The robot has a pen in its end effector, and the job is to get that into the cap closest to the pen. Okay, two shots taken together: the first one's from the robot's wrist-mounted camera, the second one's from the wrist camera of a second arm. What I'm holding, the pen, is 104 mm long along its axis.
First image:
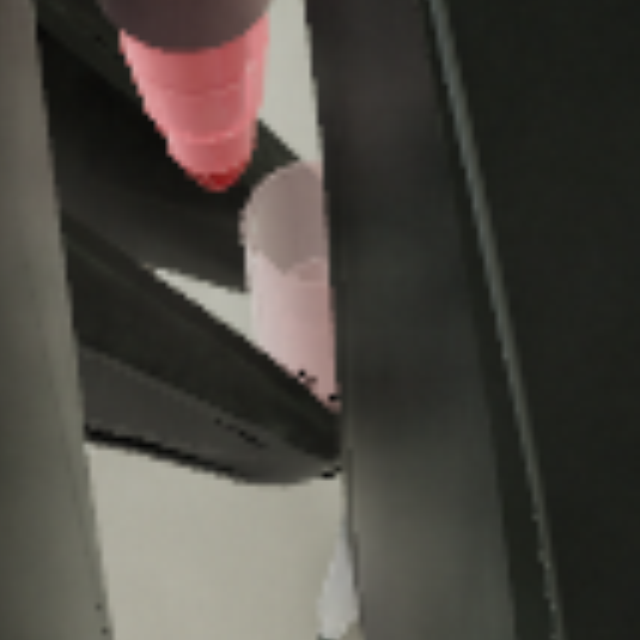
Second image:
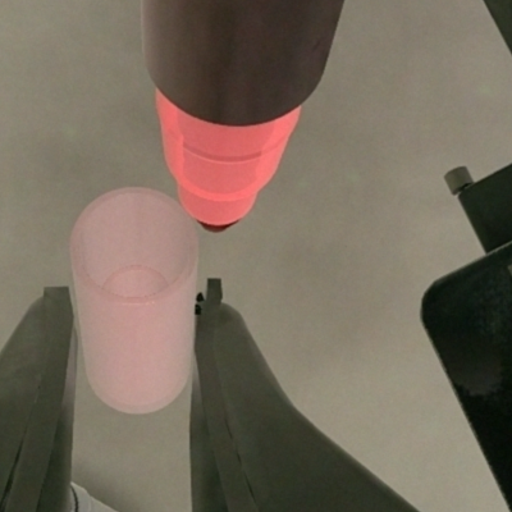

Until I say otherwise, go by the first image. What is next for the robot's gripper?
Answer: Shift the pen 7.6 mm right and 4.8 mm away from the camera. Then guide it straight in.

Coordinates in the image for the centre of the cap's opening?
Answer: (316, 222)

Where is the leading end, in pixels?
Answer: (215, 181)

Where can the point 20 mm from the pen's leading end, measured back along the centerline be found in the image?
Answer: (193, 37)

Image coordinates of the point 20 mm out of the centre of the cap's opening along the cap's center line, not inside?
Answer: (310, 106)

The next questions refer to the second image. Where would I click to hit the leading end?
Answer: (216, 222)

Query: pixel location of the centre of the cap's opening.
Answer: (134, 244)

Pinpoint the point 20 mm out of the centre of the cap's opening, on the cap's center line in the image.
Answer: (131, 151)

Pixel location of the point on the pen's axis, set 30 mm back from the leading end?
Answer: (244, 13)

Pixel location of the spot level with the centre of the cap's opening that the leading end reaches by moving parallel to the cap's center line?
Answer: (206, 298)

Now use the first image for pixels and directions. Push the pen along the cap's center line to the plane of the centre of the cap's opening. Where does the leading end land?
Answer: (232, 282)
